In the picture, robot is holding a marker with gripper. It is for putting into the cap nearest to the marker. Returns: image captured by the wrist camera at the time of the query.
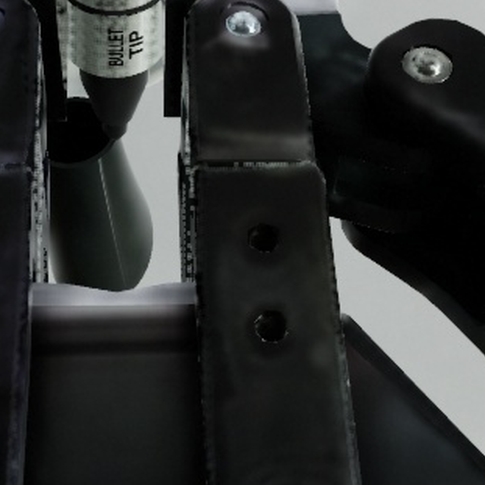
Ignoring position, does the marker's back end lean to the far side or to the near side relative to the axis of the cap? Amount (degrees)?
near side, 3°
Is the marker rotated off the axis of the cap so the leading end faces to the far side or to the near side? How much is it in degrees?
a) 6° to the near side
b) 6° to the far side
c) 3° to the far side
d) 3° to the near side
c
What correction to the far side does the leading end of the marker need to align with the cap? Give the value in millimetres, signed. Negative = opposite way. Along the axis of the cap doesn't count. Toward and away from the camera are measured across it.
+9.1
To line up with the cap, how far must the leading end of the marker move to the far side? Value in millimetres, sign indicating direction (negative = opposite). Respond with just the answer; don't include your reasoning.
+9.1
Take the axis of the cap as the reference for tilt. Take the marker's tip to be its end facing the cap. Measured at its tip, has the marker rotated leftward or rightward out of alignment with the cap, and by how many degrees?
Leftward, 6°
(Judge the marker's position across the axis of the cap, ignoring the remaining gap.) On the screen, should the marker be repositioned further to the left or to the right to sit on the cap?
It should be repositioned further to the left.
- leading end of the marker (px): (115, 138)
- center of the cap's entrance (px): (72, 131)
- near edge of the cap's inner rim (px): (77, 162)
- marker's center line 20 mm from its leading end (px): (114, 54)
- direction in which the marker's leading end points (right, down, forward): [-0.04, 0.58, 0.81]
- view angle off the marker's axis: 38°
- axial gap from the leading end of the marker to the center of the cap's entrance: 7.0 mm
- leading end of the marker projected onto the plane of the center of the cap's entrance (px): (120, 165)
